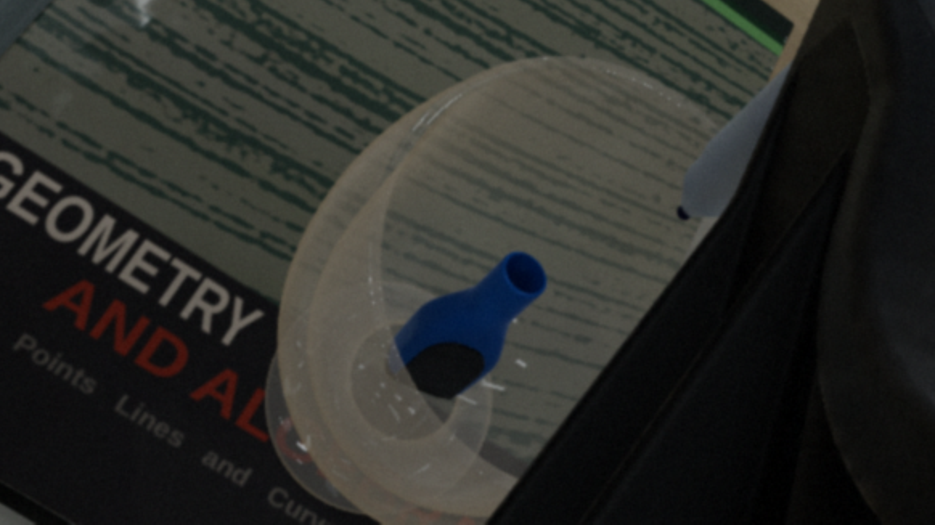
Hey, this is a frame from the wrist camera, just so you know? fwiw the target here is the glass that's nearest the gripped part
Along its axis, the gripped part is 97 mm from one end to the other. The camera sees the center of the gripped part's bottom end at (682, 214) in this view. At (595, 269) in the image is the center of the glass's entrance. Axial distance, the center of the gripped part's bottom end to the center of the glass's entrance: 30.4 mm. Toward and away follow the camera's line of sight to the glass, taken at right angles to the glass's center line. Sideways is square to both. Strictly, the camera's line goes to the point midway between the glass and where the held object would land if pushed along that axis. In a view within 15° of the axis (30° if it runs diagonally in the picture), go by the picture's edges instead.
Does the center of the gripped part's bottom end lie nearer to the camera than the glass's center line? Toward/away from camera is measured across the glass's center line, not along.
no

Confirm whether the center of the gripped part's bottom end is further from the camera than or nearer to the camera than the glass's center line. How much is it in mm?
further, 1.4 mm

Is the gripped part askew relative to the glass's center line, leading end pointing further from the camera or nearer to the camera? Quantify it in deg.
further, 7.0°

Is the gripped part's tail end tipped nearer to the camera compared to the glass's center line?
yes

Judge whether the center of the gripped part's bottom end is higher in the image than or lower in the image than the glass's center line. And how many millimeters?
higher, 0.4 mm

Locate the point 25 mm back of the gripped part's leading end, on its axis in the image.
(743, 160)

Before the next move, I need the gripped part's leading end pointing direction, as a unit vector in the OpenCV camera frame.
[-0.31, 0.39, 0.86]

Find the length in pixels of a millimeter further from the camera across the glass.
5.2

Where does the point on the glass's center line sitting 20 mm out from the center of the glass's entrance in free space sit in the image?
(646, 238)

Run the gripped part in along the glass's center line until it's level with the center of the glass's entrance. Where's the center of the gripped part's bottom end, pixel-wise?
(600, 263)

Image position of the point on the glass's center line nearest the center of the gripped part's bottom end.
(677, 220)
